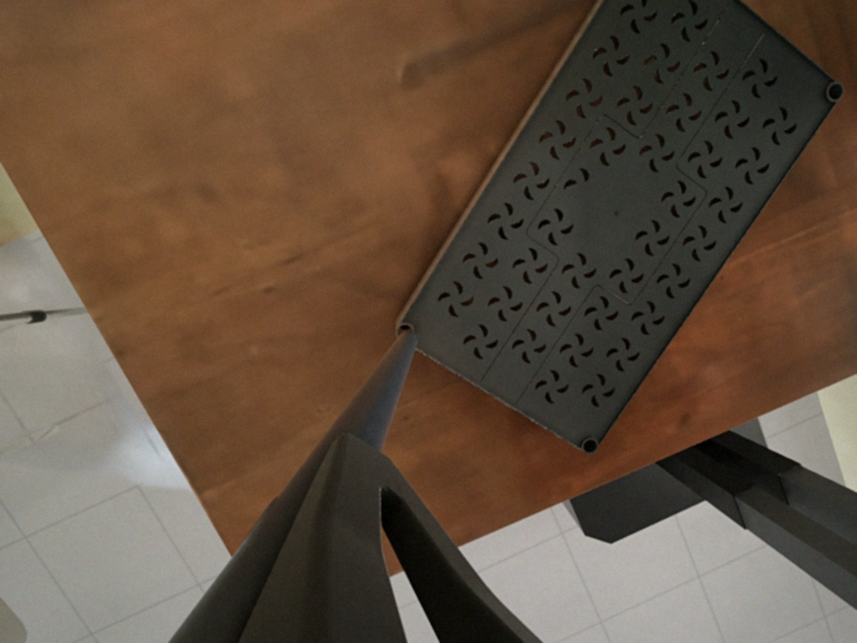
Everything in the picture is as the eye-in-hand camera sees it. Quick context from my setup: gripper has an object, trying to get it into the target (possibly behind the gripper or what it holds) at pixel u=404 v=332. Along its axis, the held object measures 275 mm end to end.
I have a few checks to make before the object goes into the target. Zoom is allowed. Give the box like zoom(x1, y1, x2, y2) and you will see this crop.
zoom(350, 270, 450, 370)
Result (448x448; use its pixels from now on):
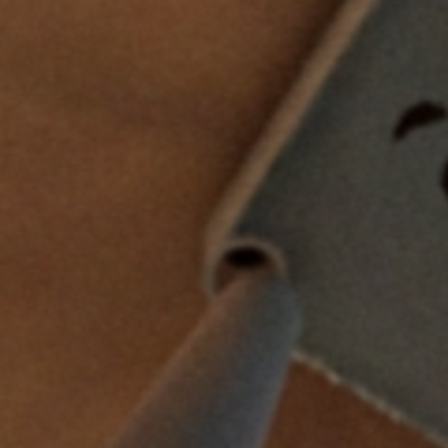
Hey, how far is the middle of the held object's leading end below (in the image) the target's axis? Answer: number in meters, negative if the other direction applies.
+0.0039
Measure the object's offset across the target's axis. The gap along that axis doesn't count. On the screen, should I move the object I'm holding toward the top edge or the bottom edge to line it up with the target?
top
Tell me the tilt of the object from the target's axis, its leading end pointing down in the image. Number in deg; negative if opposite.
+1
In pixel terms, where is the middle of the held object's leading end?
(264, 304)
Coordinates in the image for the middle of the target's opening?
(245, 278)
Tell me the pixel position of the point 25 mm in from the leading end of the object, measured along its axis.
(254, 324)
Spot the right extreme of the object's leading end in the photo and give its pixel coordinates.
(297, 304)
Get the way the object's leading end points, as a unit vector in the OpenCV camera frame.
[0.02, -0.09, 1.00]
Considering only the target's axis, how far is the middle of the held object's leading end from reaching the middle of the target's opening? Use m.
Hard to tell when looking along the axis: probably 0.0000 to 0.0140 m. A side view would help.
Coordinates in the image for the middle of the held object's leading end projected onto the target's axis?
(244, 284)
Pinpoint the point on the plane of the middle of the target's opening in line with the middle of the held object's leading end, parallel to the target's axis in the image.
(264, 298)
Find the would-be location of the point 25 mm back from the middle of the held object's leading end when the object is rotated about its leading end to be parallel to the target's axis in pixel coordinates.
(265, 327)
